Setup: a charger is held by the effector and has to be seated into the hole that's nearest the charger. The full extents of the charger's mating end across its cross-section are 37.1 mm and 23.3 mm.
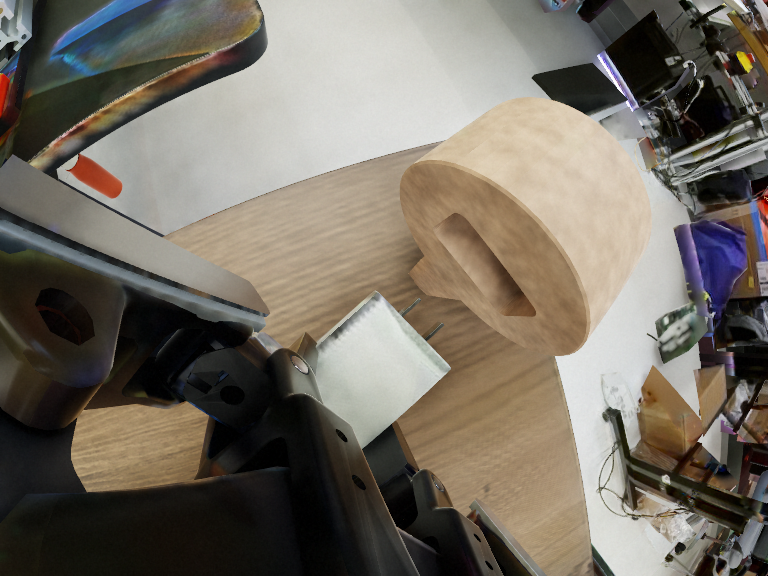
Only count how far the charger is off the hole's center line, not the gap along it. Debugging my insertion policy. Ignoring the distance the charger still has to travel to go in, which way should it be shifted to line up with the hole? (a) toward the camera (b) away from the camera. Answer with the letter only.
a
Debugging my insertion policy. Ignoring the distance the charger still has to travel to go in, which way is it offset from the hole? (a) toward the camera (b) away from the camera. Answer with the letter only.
b
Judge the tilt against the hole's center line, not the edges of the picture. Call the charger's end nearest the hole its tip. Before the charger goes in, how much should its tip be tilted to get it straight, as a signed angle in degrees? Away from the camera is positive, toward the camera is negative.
+6°
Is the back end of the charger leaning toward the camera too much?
No
